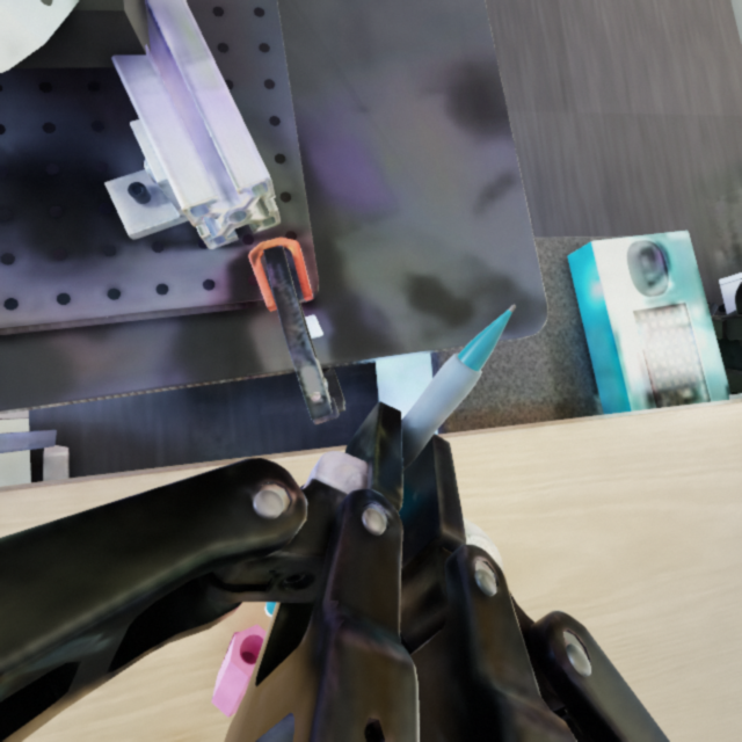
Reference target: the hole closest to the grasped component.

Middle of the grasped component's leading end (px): x=271, y=609
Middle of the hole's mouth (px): x=253, y=649
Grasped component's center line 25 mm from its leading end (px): x=296, y=578
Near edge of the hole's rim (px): x=246, y=663
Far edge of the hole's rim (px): x=259, y=635
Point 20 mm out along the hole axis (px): x=264, y=624
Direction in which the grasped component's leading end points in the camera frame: [-0.50, 0.76, 0.42]
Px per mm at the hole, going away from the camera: 2.6
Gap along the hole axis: 34.1 mm
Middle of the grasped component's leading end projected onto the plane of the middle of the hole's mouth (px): x=251, y=652
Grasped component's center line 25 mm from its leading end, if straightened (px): x=289, y=572

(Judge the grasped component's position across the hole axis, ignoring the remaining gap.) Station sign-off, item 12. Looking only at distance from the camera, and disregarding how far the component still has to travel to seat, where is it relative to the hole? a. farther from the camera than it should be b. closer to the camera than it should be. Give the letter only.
b

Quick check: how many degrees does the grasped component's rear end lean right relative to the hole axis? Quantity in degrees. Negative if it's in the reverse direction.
7.9

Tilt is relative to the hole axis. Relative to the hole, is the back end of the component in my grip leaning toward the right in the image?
Yes

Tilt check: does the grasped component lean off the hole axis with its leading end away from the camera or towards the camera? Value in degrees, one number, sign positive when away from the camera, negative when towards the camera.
2.0

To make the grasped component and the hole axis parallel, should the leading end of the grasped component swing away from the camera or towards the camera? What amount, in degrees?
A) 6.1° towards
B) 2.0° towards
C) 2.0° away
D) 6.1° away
B
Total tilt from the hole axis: 8.2°
